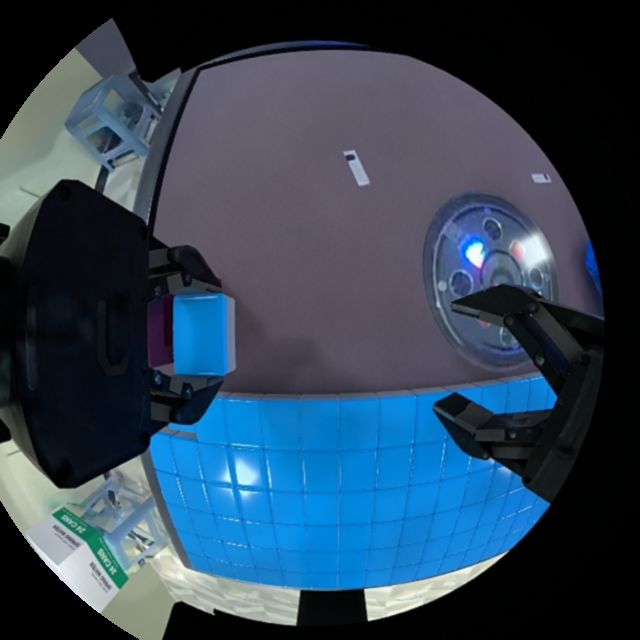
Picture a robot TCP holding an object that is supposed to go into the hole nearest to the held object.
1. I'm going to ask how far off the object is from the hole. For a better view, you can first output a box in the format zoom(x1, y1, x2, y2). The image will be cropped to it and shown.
zoom(100, 230, 310, 440)
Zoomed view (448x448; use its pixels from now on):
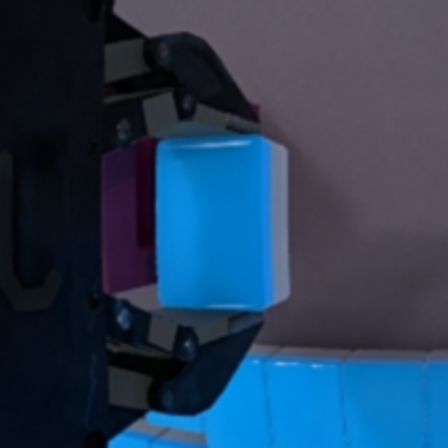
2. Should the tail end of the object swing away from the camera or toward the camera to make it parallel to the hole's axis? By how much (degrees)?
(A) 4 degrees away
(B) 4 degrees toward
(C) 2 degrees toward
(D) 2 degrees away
B
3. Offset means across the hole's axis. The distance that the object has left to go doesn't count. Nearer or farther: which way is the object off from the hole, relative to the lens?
Nearer
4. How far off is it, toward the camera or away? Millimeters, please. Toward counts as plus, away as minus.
+5.3 mm
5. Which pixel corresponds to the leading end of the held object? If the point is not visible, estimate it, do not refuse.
(174, 223)
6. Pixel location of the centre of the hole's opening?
(159, 171)
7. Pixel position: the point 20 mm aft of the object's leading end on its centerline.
(228, 223)
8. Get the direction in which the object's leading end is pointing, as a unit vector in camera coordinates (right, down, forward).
[-1.00, 0.02, -0.03]
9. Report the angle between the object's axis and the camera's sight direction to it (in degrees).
61
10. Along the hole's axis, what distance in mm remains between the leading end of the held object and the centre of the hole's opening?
9.3 mm
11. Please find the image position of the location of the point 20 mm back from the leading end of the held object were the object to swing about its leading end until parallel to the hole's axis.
(226, 222)
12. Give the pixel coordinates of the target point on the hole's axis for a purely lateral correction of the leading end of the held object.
(181, 170)
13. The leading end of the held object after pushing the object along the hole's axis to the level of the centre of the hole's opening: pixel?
(152, 223)
